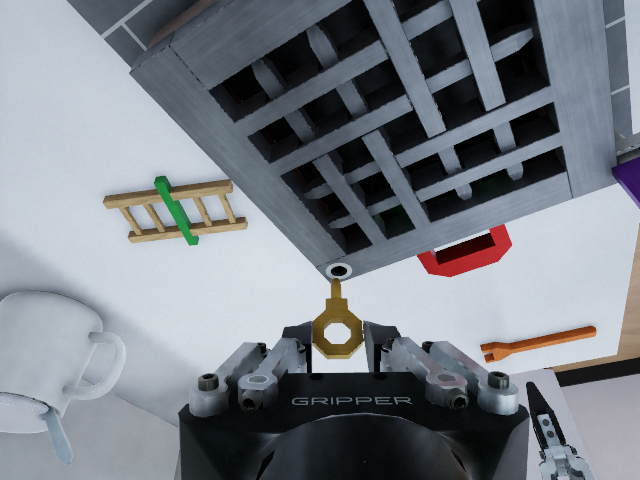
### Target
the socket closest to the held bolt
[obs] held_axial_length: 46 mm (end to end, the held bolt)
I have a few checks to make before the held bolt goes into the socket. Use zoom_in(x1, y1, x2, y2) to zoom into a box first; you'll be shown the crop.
zoom_in(290, 240, 390, 340)
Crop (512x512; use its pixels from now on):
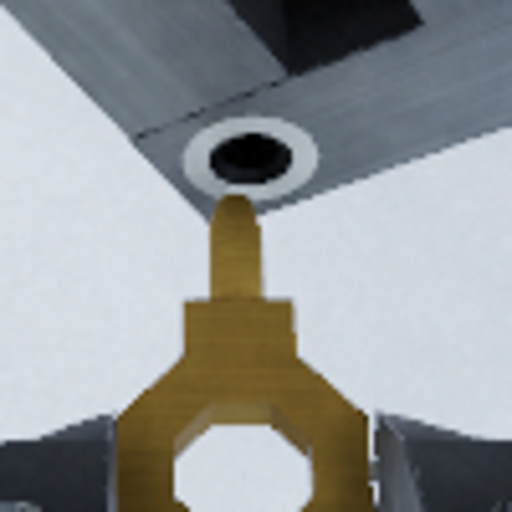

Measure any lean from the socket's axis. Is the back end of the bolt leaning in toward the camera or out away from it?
away

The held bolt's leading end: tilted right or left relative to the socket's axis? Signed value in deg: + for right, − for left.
1.3

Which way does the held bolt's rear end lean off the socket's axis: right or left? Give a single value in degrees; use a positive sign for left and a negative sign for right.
1.3

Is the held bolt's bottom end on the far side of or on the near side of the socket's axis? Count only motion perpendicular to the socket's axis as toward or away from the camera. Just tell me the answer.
far side

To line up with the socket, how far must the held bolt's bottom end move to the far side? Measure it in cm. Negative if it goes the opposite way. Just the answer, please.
-0.3

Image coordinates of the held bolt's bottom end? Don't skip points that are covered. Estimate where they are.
[234, 199]

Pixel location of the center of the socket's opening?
[250, 159]

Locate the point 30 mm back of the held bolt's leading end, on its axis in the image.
[242, 454]

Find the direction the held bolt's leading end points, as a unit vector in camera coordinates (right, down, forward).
[-0.01, -0.82, 0.57]

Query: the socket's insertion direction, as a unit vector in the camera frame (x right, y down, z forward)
[-0.02, -0.74, 0.67]

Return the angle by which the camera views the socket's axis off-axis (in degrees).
51.9°

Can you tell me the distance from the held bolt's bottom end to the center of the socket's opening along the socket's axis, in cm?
0.3 cm

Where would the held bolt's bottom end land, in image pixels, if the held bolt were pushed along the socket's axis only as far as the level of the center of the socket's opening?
[232, 176]
